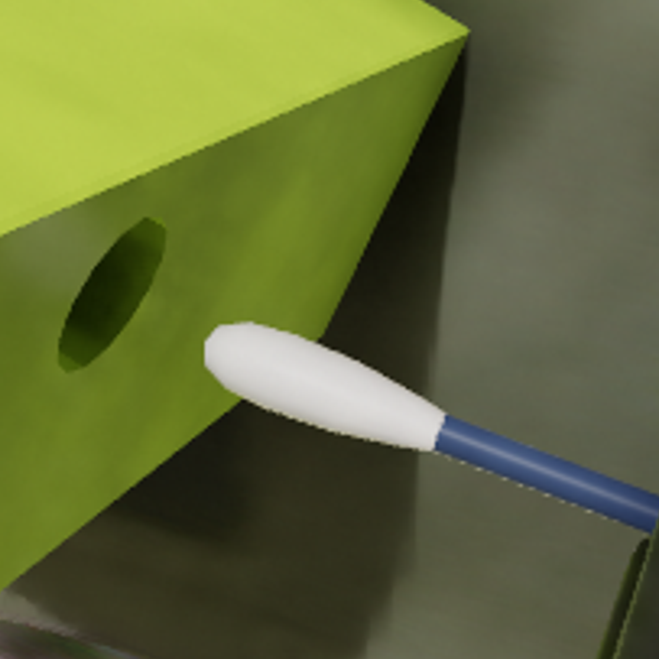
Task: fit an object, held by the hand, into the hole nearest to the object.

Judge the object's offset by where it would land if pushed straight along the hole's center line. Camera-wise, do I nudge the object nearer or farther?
nearer
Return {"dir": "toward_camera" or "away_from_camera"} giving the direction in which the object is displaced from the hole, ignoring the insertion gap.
{"dir": "away_from_camera"}
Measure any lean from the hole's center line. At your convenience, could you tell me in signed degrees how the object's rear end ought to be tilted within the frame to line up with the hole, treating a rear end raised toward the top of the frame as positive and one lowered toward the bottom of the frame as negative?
-11°
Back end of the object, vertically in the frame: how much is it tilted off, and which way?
11°, up
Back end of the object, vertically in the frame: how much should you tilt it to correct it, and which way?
11°, down
